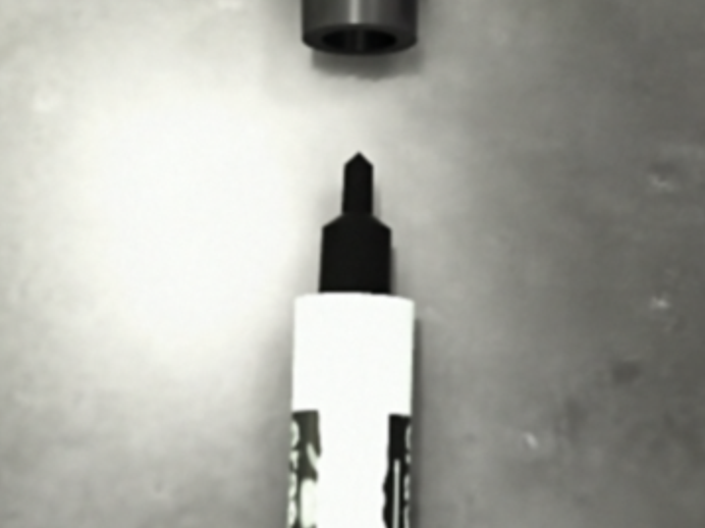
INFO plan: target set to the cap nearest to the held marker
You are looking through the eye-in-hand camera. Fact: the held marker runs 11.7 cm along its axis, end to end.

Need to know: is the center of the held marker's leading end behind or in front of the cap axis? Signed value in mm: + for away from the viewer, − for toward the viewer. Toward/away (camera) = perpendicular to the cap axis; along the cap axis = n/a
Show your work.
Leading end at [358, 151], cap at [359, 40]
Gap along the axis ≈ 15.5 mm
Pushed straight in, it lands at [359, 43]
Its miss has a component of 3.2 px away from the viewer
Scale that way ≈ 1.98 px/mm
Offset = 3.2 / 1.98 = 1.6 mm
Answer: +1.6
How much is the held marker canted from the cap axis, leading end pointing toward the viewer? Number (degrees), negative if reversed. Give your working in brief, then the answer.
If it were straight, the held marker would be seen about 79° from end-on
It's seen about 76° from end-on
Its rear end leans 79 - 76 = 3° toward the viewer, so its leading end points away from the viewer
Answer: -3
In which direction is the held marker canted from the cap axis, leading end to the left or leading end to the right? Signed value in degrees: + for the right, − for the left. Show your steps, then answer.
Leading end at [358, 151]
30 mm back along its center line: [352, 369]
If it were straight, that would be at [356, 370]
The difference has a component of 4.4 px to the left
At about 7.47 px/mm, that's 4.4 / 7.47 = 0.6 mm
Its rear end leans asin(0.6 / 30) = 1° that way, so its leading end points to the right
Answer: +1
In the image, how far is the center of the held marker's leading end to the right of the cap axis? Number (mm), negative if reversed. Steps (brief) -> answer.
Leading end at [358, 151], cap at [359, 40]
Gap along the axis ≈ 15.5 mm
Pushed straight in, it lands at [359, 43]
Its miss has a component of 0.5 px to the right
Scale that way ≈ 7.14 px/mm
Offset = 0.5 / 7.14 = 0.1 mm
Answer: +0.1
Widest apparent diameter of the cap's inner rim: 75 px
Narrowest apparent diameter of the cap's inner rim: 21 px
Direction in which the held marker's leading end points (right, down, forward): [0.03, -0.97, 0.24]
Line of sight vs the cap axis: 74 deg
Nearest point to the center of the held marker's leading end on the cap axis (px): [358, 149]
